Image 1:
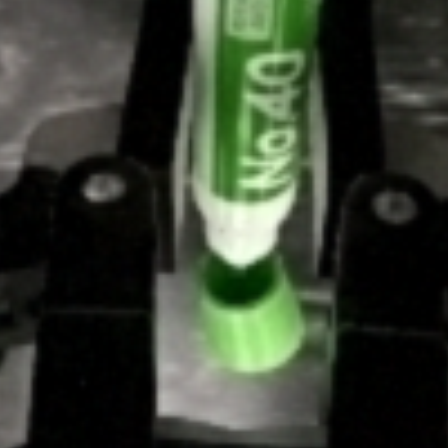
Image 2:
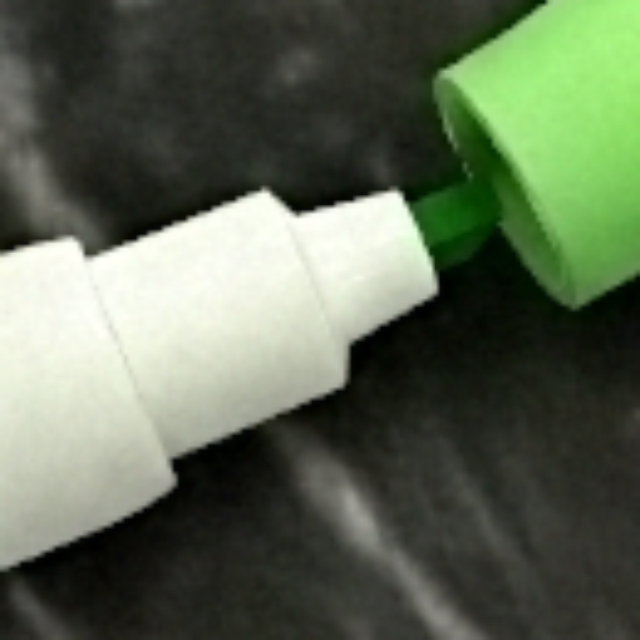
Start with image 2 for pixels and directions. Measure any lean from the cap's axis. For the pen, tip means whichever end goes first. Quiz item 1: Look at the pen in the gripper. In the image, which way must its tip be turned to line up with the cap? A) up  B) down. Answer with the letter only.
A
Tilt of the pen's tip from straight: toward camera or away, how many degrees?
Toward, 3°
